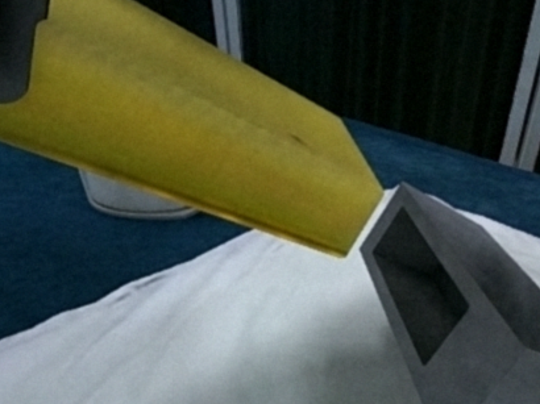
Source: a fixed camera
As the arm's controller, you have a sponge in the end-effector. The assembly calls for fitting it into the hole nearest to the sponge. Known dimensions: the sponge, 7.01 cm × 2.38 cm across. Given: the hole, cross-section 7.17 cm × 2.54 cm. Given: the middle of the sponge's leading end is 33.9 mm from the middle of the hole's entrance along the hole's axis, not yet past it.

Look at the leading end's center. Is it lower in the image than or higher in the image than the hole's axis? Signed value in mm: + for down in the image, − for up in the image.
-20.7

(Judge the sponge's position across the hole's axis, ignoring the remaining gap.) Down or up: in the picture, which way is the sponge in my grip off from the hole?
up

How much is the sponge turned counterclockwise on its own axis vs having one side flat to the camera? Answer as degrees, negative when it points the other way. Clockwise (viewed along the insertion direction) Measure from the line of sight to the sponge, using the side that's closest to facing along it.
-16

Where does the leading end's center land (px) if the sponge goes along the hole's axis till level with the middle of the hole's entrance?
[420, 218]

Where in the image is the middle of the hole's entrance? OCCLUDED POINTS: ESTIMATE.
[411, 274]

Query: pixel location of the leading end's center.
[343, 178]

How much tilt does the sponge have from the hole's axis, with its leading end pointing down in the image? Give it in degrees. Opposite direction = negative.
-2

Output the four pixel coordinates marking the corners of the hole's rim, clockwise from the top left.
[402, 205], [470, 306], [423, 368], [371, 252]

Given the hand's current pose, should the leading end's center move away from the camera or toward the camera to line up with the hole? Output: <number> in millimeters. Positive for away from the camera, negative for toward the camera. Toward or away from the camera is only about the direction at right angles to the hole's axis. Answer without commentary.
-11.0

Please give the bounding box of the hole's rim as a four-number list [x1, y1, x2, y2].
[371, 205, 470, 368]
